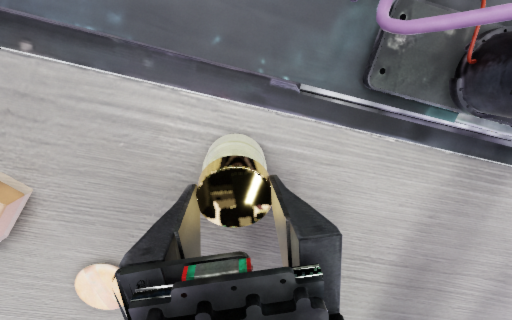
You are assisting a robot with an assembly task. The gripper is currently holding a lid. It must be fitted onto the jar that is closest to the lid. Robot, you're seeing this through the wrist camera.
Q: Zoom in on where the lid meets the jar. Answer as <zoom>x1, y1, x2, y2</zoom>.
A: <zoom>160, 110, 290, 240</zoom>
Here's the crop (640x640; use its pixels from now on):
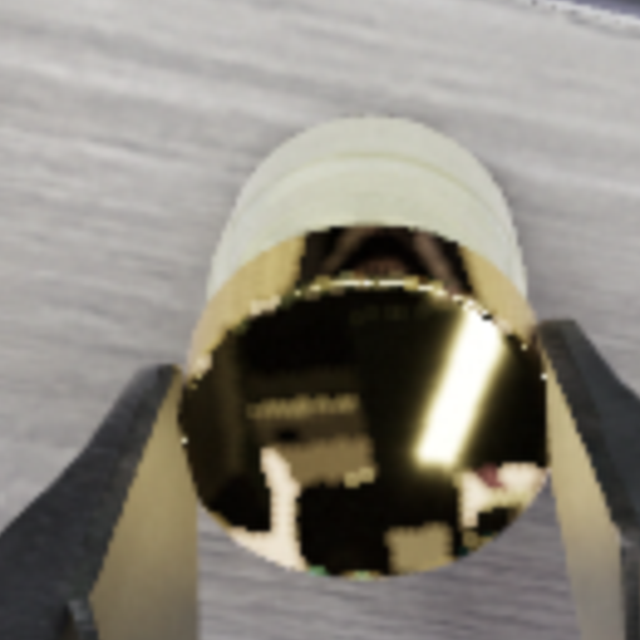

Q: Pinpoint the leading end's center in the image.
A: (368, 378)

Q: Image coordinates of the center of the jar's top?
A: (365, 340)

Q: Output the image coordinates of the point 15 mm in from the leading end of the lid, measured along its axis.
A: (369, 439)

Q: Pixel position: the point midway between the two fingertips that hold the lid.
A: (371, 420)

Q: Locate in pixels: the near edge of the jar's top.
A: (376, 194)

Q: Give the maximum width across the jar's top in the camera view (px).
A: 303 px

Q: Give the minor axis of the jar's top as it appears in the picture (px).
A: 276 px

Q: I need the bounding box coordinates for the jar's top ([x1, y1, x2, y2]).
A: [213, 196, 516, 473]

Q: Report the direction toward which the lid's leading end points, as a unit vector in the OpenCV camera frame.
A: [-0.08, -0.50, 0.86]

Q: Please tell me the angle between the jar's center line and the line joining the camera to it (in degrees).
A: 23.1°

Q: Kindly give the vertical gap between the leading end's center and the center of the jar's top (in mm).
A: 6.6 mm

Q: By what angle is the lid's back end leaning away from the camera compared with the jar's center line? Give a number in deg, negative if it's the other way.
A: 11.2

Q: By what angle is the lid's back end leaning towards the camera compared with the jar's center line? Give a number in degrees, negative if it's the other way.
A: -11.2

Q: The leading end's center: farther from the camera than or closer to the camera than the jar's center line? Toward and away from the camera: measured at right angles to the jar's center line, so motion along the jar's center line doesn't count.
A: Farther

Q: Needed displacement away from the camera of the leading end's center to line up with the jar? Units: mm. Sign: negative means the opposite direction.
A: -3.6
